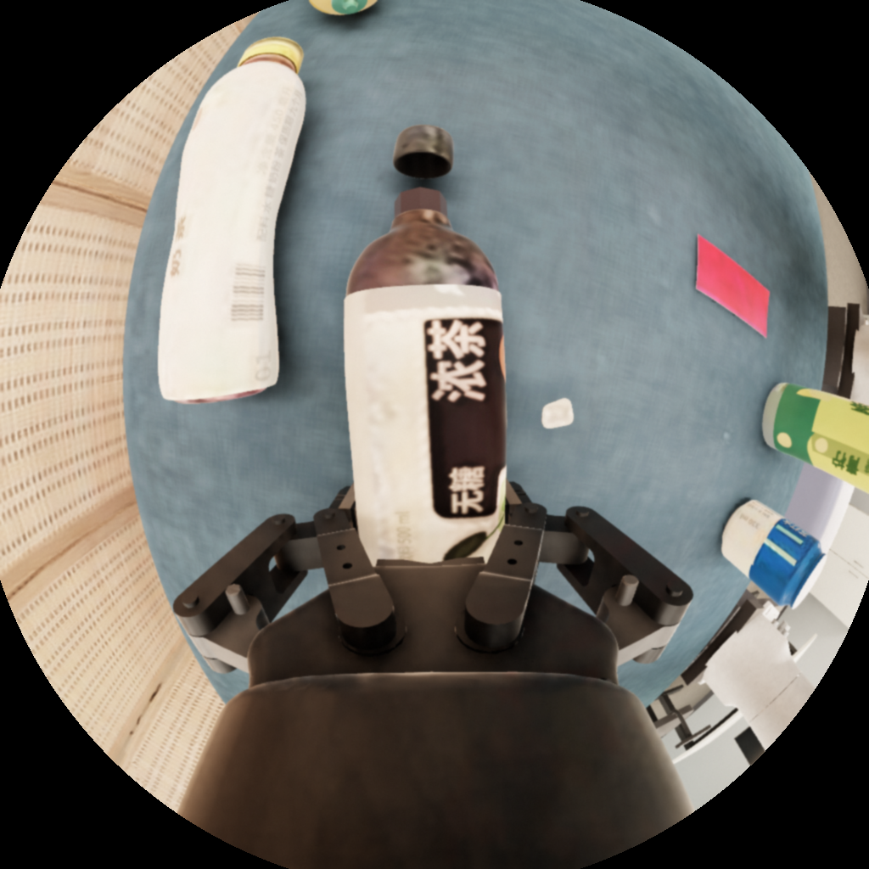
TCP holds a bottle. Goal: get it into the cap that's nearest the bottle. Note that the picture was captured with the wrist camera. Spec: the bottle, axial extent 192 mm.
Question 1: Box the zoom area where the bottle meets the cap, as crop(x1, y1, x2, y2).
crop(210, 90, 480, 360)
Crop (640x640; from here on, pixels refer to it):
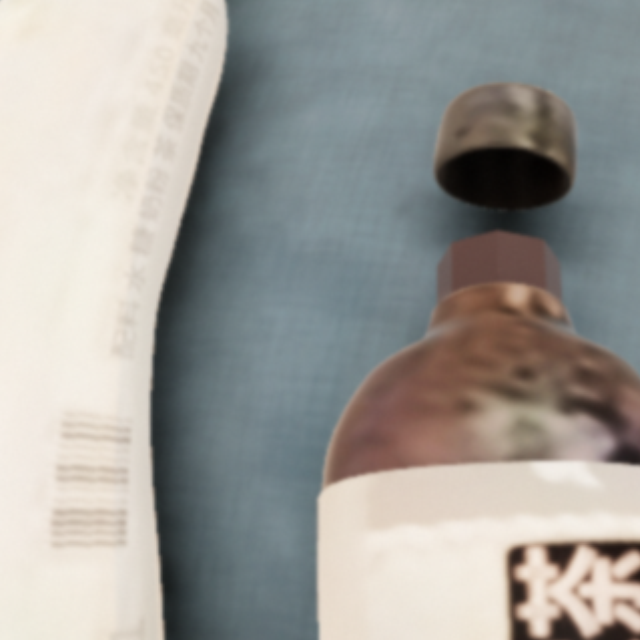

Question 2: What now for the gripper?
Tilt the bottle's back end 5.1° to the left and 7.4° further from the camera, pivoting on its leading end. Then slide it straight in.

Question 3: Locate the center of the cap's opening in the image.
(503, 179)

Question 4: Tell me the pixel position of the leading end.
(498, 263)

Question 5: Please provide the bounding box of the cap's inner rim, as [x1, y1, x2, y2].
[442, 147, 565, 208]

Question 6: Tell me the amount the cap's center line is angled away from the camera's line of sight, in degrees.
57.0°

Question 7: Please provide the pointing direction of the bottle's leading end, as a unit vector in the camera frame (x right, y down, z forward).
[-0.03, -0.99, -0.15]

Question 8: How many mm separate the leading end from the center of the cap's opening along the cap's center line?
21 mm

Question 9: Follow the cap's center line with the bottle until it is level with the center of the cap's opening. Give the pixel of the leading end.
(506, 178)
